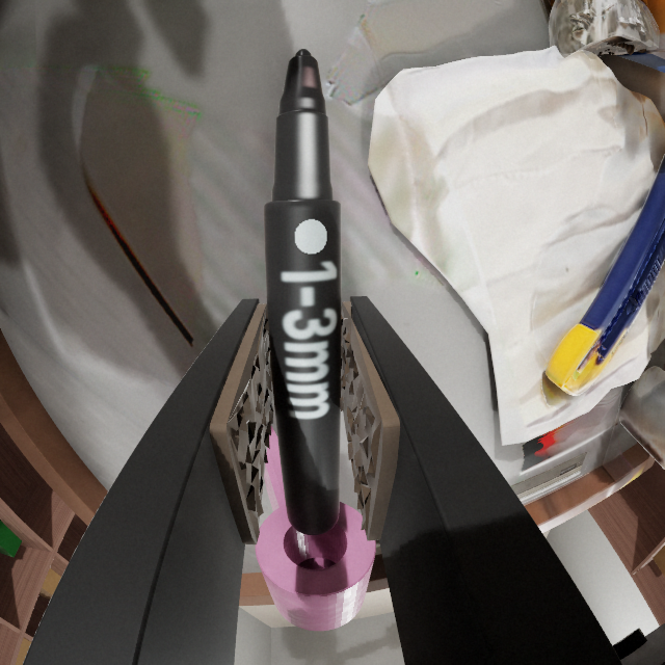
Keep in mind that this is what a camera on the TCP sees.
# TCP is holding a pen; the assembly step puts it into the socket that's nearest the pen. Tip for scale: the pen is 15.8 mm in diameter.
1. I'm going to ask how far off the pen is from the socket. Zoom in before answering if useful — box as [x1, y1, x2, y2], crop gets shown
[130, 365, 430, 665]
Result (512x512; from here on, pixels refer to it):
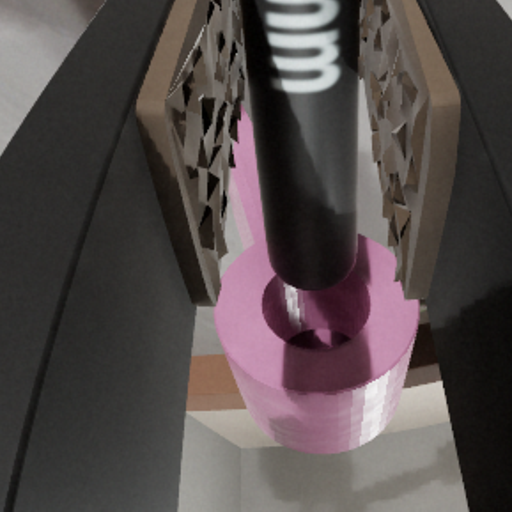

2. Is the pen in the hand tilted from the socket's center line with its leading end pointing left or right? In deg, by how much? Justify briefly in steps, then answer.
Leading end at (313, 261)
50 mm back along its center line: (301, 16)
If it were straight, that would be at (302, 37)
The difference has a component of 0.2 px left
At about 7.68 px/mm, that's 0.2 / 7.68 = 0.0 mm
Its tail end leans asin(0.0 / 50) = 0° that way
So: 0°

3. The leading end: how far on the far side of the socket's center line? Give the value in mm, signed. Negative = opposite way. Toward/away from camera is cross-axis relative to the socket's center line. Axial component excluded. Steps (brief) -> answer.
Leading end at (313, 261), socket at (316, 302)
Gap along the axis ≈ 2.6 mm
Pushed straight in, it lands at (313, 269)
Its miss has a component of 33.5 px farther from the camera
Scale that way ≈ 4.5 px/mm
Offset = 33.5 / 4.5 = 7.4 mm
So: 7.4
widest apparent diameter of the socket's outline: 109 px
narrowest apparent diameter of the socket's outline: 89 px
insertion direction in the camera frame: [-0.01, 0.91, 0.42]
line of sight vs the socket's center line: 29°
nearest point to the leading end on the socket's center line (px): (315, 295)
